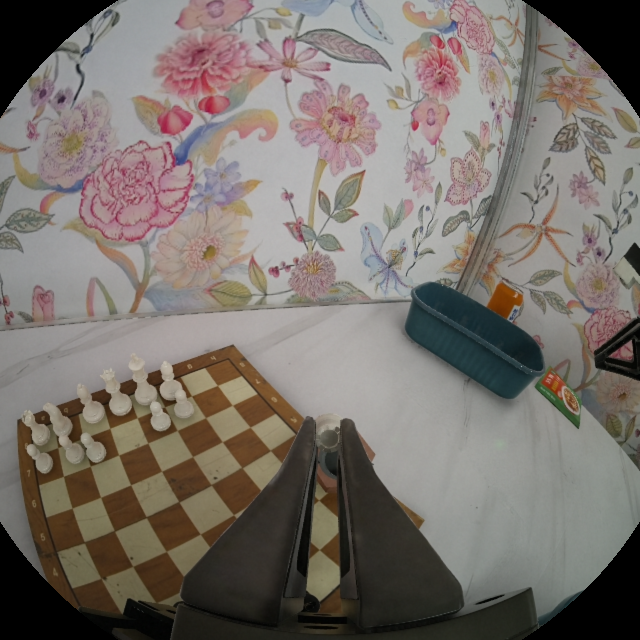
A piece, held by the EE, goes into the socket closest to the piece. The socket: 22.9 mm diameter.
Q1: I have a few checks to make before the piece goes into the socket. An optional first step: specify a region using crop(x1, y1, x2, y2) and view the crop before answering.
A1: crop(300, 390, 410, 500)
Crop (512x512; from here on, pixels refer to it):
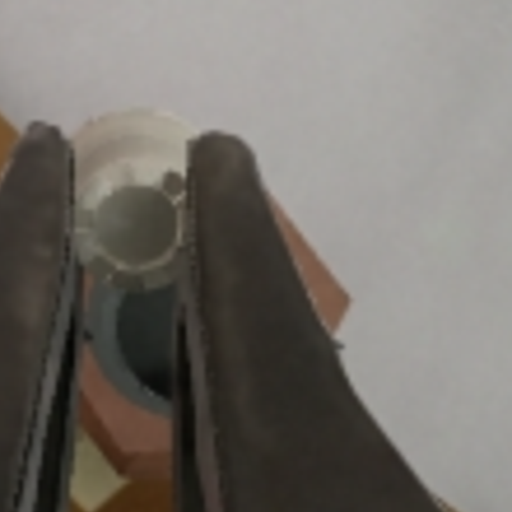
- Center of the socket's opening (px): [193, 316]
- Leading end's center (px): [136, 195]
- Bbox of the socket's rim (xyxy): [103, 231, 283, 403]
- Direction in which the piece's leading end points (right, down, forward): [0.03, 0.32, 0.95]
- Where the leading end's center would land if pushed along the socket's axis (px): [168, 247]
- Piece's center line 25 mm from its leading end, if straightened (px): [102, 137]
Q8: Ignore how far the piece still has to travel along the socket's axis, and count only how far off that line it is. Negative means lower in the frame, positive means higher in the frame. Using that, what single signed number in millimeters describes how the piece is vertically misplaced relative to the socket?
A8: +9.4 mm
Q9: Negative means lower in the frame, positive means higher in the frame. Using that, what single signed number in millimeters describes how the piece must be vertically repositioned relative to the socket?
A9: -9.4 mm
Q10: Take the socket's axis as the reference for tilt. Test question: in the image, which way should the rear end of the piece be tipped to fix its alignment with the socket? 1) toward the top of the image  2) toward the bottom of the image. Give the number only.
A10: 1
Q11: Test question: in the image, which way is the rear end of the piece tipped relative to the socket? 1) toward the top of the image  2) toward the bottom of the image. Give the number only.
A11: 2
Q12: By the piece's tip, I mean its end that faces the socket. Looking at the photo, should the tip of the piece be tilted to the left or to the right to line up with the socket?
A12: To the right.
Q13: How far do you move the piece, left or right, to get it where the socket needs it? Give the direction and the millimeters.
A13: 3.0 mm right
